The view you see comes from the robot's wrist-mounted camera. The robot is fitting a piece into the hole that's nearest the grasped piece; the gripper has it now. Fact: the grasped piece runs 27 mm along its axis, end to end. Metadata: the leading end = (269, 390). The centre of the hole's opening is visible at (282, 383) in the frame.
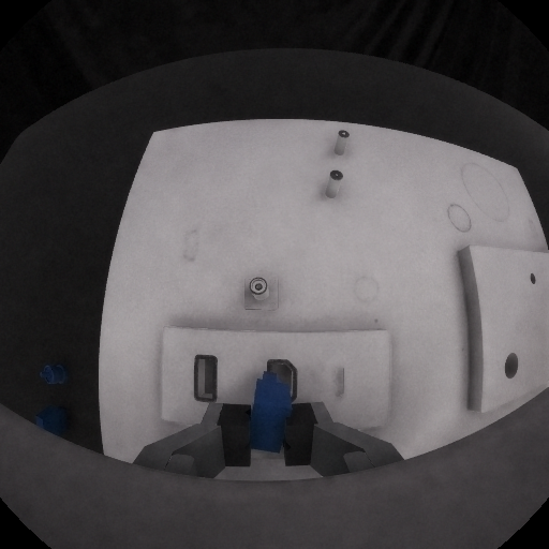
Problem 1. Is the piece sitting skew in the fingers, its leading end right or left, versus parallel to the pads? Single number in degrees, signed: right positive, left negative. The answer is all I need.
4.7
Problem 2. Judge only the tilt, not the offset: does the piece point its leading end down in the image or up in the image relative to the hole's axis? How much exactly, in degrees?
20.4° up
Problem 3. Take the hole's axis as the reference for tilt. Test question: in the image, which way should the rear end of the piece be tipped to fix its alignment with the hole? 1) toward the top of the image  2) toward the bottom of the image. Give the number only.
1
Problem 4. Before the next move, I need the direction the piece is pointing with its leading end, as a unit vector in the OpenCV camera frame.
[0.04, -0.07, 1.00]
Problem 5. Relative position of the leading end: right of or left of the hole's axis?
left
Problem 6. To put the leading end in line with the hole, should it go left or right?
right
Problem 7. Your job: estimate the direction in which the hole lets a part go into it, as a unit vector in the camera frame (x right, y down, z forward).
[0.02, 0.28, 0.96]
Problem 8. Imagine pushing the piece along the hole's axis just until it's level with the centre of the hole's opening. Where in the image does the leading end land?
(270, 385)
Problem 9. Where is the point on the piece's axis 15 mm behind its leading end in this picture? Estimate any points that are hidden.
(267, 409)
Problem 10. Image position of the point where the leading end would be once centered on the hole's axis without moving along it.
(282, 387)
